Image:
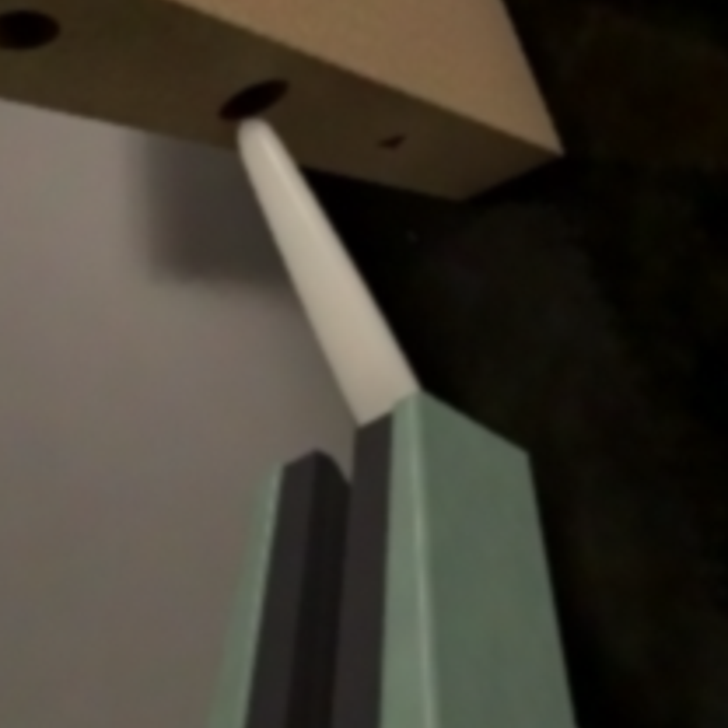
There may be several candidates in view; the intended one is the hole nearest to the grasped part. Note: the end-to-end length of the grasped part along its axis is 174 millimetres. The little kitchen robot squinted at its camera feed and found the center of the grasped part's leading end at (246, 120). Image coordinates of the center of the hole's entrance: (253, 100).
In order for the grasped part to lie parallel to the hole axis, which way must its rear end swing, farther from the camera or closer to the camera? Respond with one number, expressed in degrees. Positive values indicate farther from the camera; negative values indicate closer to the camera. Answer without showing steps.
-13
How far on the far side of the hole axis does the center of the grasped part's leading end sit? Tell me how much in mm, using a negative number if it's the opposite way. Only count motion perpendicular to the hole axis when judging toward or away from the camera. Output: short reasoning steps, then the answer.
Leading end at (246, 120), hole at (253, 100)
Gap along the axis ≈ 1.0 mm
Pushed straight in, it lands at (245, 115)
Its miss has a component of 12.3 px farther from the camera
Scale that way ≈ 2.67 px/mm
Offset = 12.3 / 2.67 = 4.6 mm
So: 4.6
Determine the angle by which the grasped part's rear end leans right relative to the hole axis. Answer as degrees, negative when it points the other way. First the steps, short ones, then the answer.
Leading end at (246, 120)
30 mm back along its center line: (331, 292)
If it were straight, that would be at (285, 306)
The difference has a component of 49.3 px right
At about 6.77 px/mm, that's 49.3 / 6.77 = 7.3 mm
Its rear end leans asin(7.3 / 30) = 14° that way, so its leading end points left
So: 14
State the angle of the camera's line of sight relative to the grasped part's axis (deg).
79°
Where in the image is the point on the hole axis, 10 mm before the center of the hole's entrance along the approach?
(266, 158)
